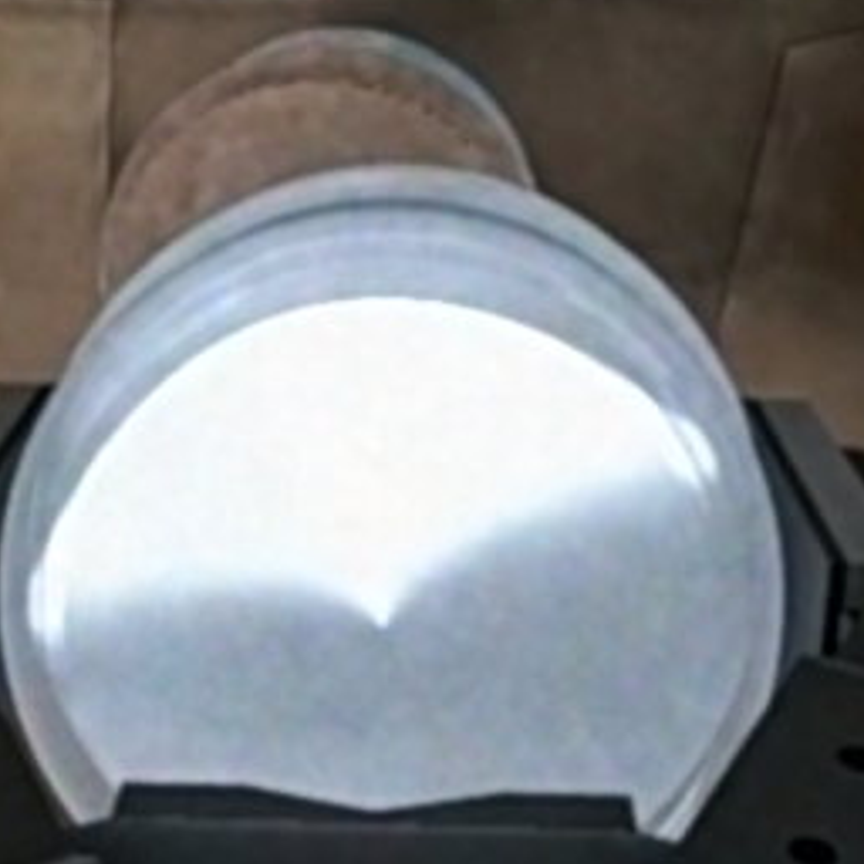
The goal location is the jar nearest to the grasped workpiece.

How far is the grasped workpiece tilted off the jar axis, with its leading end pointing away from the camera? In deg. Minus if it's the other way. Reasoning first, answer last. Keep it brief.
If it were straight, the grasped workpiece would be seen about 22° from end-on
It's seen about 15° from end-on
Its back end leans 22 - 15 = 7° toward the camera, so its leading end points away from the camera
So: 7
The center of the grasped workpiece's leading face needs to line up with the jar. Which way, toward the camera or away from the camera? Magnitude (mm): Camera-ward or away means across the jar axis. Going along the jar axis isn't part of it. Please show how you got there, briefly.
Leading end at (397, 501), jar at (317, 298)
Gap along the axis ≈ 57.4 mm
Pushed straight on, it lands at (409, 349)
Its miss has a component of 32.0 px away from the camera
Scale that way ≈ 6.75 px/mm
Offset = 32.0 / 6.75 = 4.7 mm
So: toward, 4.7 mm
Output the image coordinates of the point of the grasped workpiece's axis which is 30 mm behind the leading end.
(388, 595)
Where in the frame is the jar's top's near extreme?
(358, 87)
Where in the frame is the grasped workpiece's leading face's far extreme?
(332, 816)
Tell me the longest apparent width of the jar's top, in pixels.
429 px
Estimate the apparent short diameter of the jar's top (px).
411 px
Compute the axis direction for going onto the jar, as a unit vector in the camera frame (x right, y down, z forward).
[0.04, -0.21, 0.98]
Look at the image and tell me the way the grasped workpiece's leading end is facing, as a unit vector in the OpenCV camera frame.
[0.03, -0.09, 0.99]
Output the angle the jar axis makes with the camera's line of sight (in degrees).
15°
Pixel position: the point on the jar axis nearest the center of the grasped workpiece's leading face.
(271, 432)
